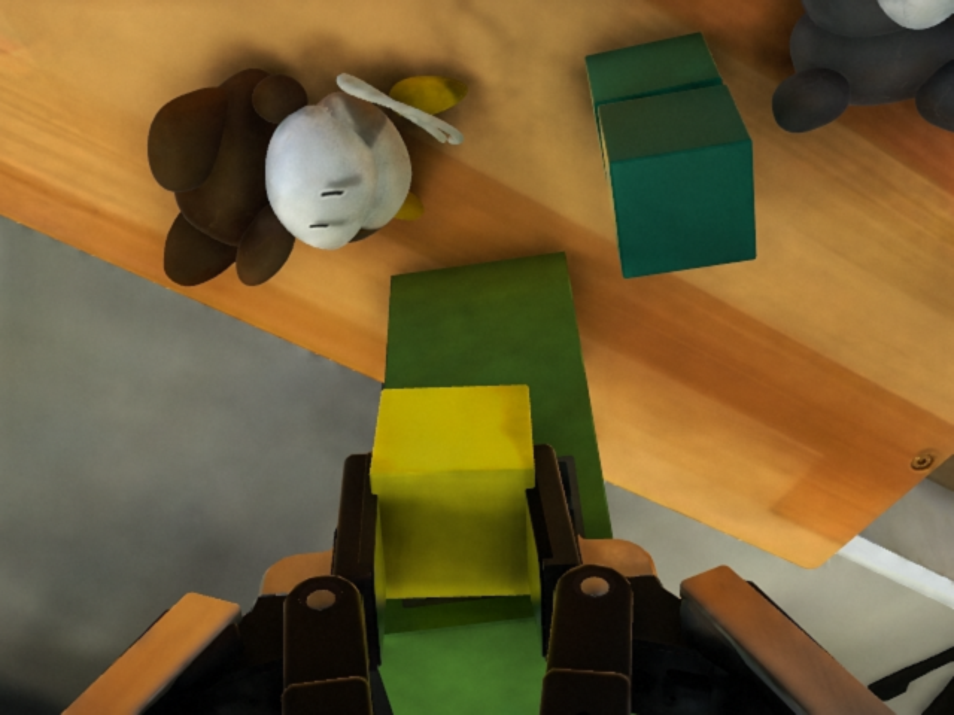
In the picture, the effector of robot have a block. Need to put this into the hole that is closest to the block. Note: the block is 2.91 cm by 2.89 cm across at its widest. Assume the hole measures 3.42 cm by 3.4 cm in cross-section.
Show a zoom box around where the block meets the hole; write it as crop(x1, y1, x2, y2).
crop(250, 285, 680, 715)
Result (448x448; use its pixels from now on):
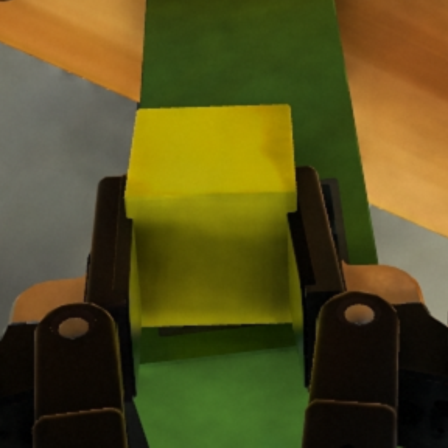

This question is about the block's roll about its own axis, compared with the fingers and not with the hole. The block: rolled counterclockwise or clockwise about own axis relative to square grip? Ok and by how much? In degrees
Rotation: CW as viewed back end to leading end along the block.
clockwise, 1 degree

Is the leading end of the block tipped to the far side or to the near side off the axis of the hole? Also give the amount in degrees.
near side, 7 degrees

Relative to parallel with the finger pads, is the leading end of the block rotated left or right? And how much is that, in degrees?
0 degrees

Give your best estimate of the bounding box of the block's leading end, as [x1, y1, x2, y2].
[137, 226, 298, 328]

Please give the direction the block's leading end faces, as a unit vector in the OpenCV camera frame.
[0.04, 0.87, 0.50]

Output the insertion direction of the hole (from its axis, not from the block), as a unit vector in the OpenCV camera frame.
[0.15, 0.78, 0.61]

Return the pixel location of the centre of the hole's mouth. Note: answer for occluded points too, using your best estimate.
x=252, y=252

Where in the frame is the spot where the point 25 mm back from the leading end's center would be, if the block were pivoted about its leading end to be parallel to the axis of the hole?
x=197, y=180

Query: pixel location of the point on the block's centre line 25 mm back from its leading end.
x=212, y=166

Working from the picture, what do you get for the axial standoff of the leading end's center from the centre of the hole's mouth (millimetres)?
5.0 mm

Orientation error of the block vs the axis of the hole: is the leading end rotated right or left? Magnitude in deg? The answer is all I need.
left, 7 degrees

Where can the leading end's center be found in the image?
x=219, y=274

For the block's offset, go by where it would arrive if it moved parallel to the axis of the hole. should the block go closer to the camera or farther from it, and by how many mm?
farther from the camera, 8.5 mm

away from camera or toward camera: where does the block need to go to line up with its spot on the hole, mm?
away from camera, 8.5 mm

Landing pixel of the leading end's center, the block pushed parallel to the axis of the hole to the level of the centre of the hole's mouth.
x=223, y=292

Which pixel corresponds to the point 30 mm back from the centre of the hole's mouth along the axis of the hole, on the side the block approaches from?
x=230, y=141

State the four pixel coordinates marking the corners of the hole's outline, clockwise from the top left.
x=170, y=203, x=330, y=183, x=346, y=308, x=167, y=329

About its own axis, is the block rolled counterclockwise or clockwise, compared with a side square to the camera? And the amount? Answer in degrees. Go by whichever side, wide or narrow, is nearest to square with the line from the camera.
clockwise, 3 degrees
